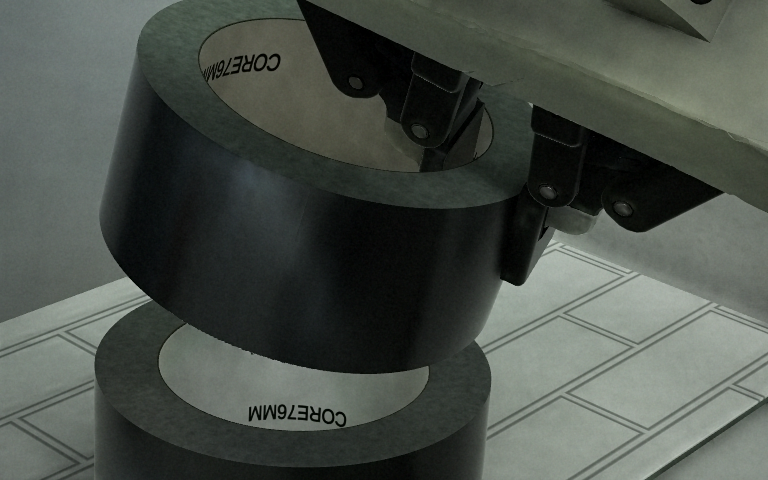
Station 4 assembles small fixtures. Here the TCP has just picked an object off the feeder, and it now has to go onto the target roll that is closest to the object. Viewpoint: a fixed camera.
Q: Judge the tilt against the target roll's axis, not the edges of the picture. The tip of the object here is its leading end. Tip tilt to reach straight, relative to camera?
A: 7° toward the camera.

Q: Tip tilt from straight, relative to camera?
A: 7° away from the camera.

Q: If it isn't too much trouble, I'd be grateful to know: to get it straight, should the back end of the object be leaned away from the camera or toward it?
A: Away

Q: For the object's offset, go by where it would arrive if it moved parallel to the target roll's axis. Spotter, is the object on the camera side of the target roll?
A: Yes

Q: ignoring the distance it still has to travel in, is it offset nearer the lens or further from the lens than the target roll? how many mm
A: nearer the lens, 14.0 mm

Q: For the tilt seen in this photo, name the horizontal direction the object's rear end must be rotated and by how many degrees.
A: Left, 12°

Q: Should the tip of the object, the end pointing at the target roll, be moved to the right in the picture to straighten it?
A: Yes

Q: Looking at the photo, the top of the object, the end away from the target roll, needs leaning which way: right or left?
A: left
